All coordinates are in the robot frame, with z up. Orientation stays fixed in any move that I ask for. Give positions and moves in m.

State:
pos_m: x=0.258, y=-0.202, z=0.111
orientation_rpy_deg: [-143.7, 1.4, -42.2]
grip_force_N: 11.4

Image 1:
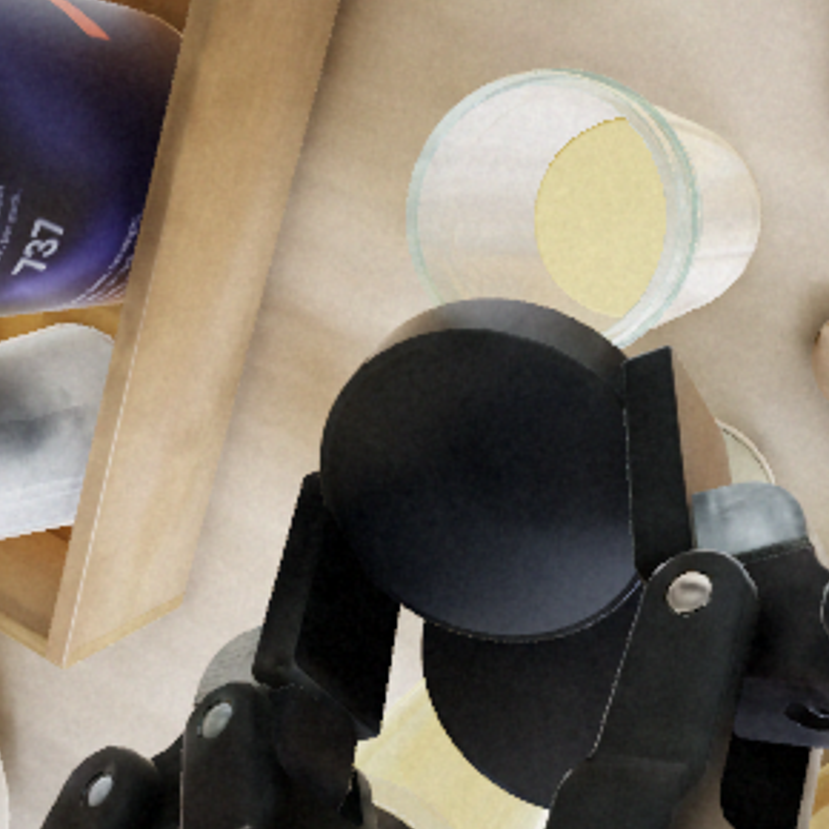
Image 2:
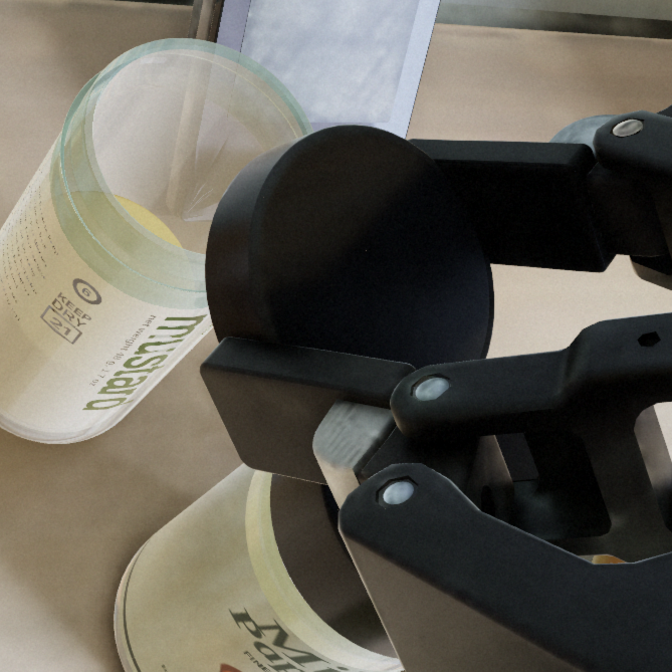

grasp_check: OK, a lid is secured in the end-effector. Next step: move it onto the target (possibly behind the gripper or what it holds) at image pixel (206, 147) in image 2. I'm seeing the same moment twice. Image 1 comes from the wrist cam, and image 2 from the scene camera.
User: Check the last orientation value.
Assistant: [-143.7, 1.4, -42.2]
